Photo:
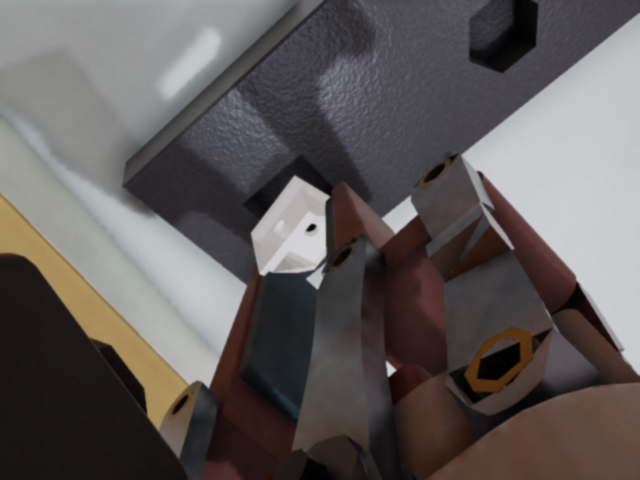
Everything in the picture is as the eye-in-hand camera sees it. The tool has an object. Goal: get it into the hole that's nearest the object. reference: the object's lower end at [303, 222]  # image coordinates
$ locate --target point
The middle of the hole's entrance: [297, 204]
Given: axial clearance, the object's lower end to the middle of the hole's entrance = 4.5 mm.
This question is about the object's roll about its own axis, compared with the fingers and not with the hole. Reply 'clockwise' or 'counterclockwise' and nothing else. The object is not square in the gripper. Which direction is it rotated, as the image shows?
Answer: counterclockwise

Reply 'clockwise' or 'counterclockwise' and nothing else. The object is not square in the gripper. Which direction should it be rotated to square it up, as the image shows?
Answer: clockwise

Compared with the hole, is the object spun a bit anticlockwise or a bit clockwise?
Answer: anticlockwise

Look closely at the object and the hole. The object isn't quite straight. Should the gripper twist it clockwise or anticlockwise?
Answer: clockwise

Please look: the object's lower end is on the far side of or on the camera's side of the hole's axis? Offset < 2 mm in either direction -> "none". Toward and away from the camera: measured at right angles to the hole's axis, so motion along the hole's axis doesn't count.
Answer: Far side

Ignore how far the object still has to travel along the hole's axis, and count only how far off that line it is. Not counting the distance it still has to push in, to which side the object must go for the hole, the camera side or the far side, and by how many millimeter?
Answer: To the camera side, 3.5 mm.

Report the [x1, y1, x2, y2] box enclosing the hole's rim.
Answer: [242, 153, 350, 251]

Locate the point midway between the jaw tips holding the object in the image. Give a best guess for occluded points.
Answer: [324, 252]

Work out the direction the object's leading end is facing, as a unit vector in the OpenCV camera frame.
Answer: [-0.21, -0.53, 0.82]

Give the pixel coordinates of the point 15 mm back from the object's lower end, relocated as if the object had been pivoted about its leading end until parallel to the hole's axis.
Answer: [314, 251]

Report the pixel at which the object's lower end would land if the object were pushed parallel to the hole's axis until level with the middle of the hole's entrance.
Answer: [301, 214]
